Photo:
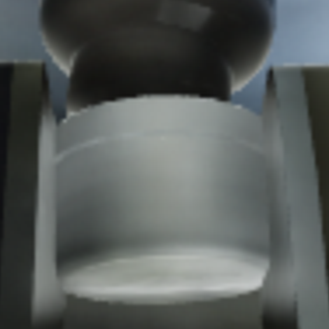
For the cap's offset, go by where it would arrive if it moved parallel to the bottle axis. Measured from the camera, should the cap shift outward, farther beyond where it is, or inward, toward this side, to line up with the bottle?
Outward
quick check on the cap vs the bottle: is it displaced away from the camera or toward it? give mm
toward the camera, 2 mm
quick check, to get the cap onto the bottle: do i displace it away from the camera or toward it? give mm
away from the camera, 2 mm
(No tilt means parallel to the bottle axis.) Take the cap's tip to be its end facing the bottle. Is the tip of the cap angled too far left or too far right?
Too far left
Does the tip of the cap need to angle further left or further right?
Further right
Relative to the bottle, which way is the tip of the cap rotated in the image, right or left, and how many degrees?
Left, 7 degrees
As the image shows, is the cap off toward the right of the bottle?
Yes
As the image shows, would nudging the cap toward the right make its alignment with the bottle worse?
Yes
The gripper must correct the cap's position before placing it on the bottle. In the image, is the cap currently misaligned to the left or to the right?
To the right
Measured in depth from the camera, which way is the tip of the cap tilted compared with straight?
Toward the camera
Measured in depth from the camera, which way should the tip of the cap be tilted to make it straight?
Away from the camera
